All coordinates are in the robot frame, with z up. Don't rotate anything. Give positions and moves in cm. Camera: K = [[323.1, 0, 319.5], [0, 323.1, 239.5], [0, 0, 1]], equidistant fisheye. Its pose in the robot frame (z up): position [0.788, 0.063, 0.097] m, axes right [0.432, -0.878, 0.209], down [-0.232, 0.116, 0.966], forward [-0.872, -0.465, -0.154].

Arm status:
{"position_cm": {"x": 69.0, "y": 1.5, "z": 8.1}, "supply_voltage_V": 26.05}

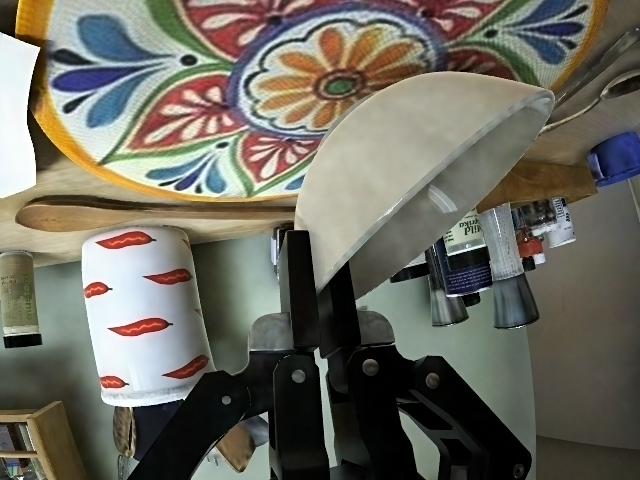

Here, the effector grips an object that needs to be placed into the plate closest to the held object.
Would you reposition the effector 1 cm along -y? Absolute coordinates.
{"x": 69.0, "y": 0.5, "z": 8.1}
